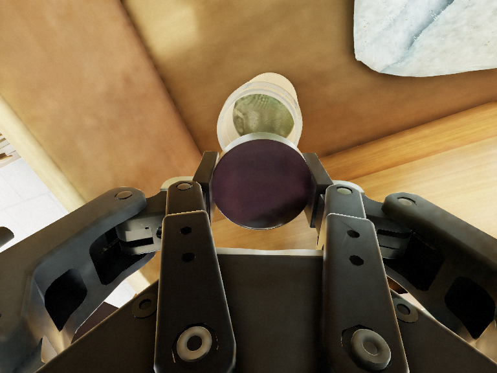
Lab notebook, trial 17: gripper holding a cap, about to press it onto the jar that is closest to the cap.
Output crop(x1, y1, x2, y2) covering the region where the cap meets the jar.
crop(90, 20, 360, 290)
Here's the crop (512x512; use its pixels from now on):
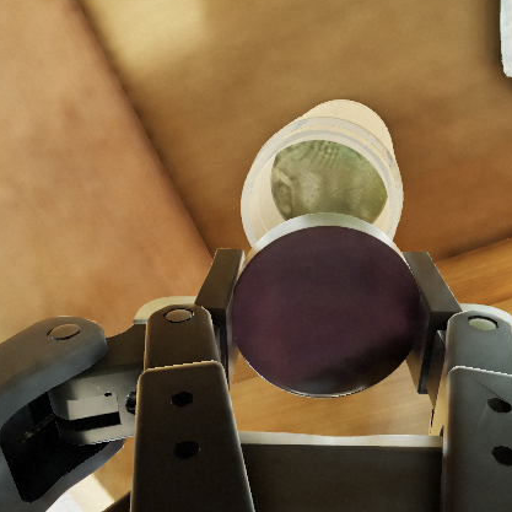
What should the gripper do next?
Swing the cap's rear end 6° left and 3° away from the camera, pivoting on its leading end. Shift the cap 6.3 mm left and 19.1 mm towards the camera. Then push it straight on.
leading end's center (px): (323, 299)
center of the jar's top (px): (318, 214)
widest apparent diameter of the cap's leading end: 176 px
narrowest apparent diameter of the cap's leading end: 160 px
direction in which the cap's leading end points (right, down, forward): [0.01, -0.44, 0.90]
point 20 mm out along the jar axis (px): (309, 241)
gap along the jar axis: 5.8 mm
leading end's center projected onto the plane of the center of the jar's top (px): (325, 289)
